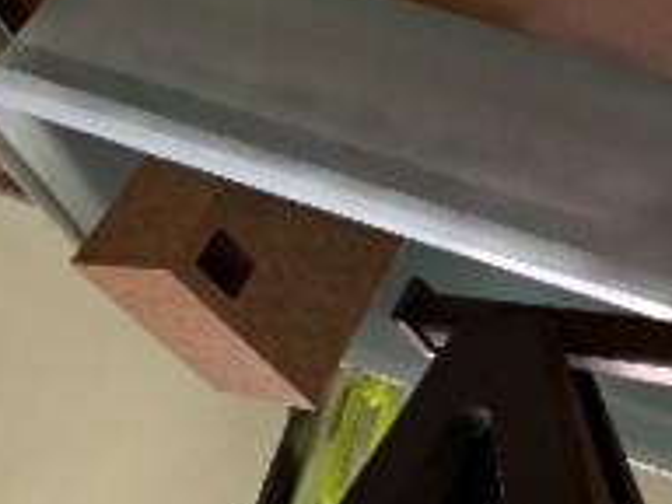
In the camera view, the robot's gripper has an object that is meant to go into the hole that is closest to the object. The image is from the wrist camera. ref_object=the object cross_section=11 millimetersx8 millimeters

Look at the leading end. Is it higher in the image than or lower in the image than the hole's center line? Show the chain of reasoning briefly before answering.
Leading end at (416, 316), hole at (226, 264)
Gap along the axis ≈ 54.8 mm
Pushed straight in, it lands at (195, 295)
Its miss has a component of 33.6 px down in the image
Scale that way ≈ 5.22 px/mm
Offset = 33.6 / 5.22 = 6.4 mm
Final answer: lower

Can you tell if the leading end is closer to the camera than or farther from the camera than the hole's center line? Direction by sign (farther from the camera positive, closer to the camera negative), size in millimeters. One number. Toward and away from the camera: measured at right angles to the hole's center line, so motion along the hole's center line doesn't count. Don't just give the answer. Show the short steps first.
Leading end at (416, 316), hole at (226, 264)
Gap along the axis ≈ 54.8 mm
Pushed straight in, it lands at (195, 295)
Its miss has a component of 28.8 px closer to the camera
Scale that way ≈ 4.16 px/mm
Offset = 28.8 / 4.16 = 6.9 mm
Final answer: -6.9

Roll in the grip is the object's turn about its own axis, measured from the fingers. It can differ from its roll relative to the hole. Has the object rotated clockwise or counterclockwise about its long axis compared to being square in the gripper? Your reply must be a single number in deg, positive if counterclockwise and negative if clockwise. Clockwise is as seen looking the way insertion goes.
-6

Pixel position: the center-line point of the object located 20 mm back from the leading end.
(523, 331)

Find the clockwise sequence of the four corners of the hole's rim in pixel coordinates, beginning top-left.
(219, 225), (257, 264), (234, 302), (194, 264)

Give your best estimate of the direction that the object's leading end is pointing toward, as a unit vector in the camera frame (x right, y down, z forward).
[-0.70, -0.06, 0.71]

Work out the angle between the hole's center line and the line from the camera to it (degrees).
39

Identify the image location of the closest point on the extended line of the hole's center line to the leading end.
(447, 276)

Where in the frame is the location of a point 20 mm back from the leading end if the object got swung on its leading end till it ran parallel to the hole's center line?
(526, 326)
